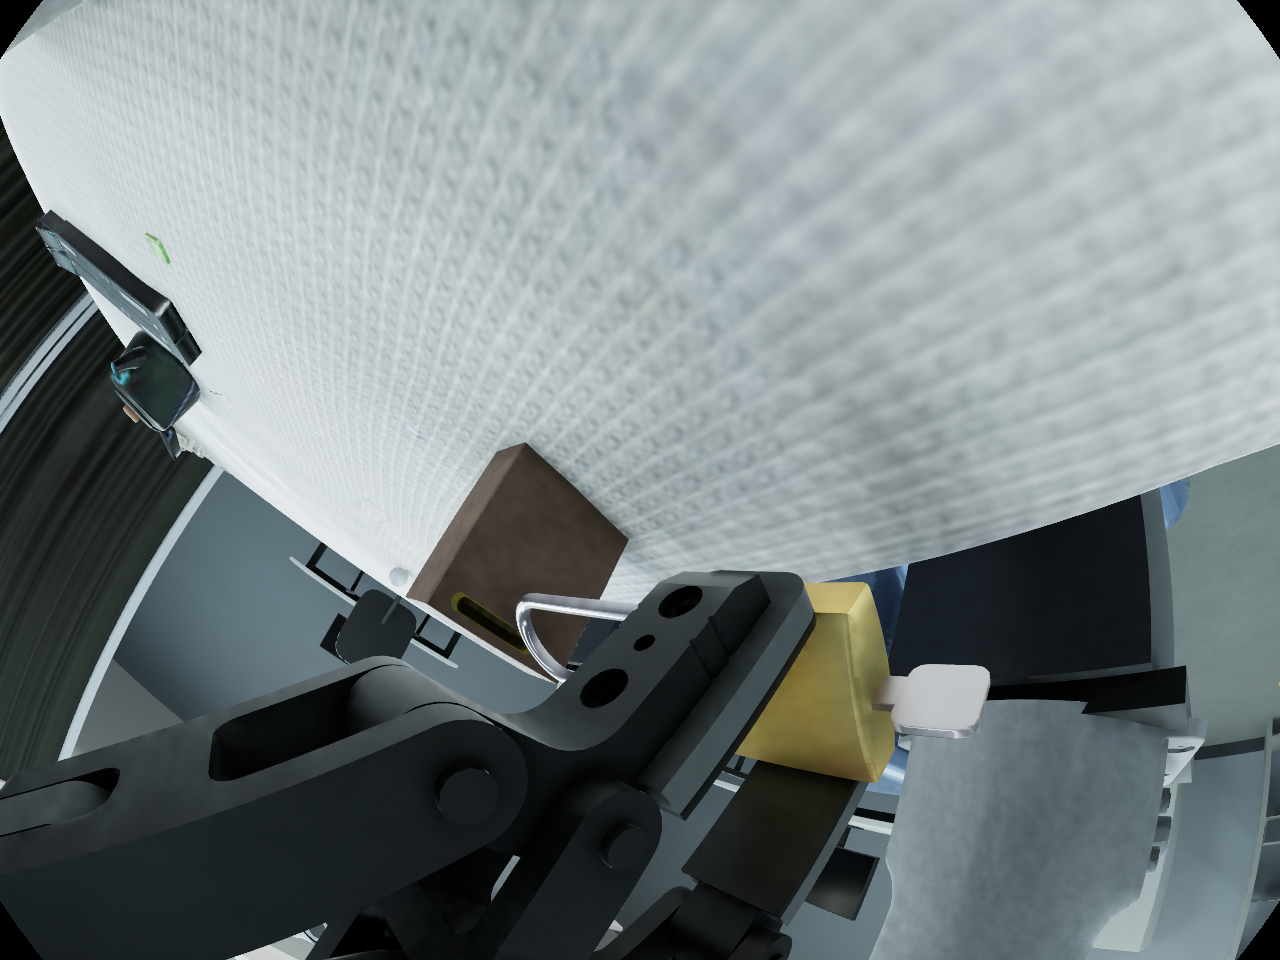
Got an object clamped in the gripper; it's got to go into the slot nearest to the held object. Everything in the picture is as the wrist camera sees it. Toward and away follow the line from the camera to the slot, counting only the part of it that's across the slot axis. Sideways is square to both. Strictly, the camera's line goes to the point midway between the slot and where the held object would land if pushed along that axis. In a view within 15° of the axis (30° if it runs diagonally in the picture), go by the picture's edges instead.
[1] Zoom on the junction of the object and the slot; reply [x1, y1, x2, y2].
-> [460, 410, 920, 870]
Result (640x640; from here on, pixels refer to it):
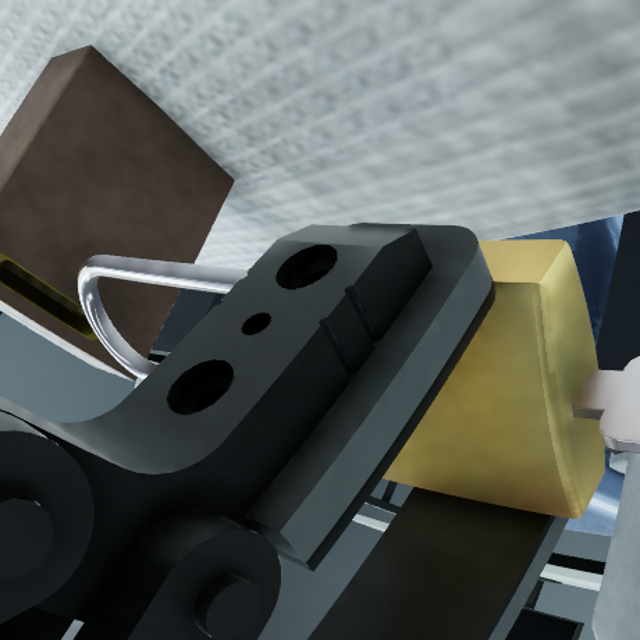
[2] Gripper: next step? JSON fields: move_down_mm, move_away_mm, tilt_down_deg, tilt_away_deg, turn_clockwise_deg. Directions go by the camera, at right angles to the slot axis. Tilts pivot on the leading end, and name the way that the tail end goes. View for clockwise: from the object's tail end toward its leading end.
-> {"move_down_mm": -0.3, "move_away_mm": 0.0, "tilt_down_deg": 1, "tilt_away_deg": -1, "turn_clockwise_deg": -31}
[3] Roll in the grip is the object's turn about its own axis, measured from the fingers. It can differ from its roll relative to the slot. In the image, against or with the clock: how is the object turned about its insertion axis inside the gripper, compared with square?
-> with the clock
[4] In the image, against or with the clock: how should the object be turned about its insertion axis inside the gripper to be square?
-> against the clock
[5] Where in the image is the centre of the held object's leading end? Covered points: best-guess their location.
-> x=90, y=312
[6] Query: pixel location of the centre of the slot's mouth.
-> x=48, y=299
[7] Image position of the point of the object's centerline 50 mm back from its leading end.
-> x=253, y=347
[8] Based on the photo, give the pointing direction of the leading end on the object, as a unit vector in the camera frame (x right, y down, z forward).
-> [-0.69, 0.11, 0.71]
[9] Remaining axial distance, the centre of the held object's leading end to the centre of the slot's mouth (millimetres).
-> 20.5 mm
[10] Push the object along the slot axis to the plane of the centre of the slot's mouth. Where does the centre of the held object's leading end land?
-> x=47, y=300
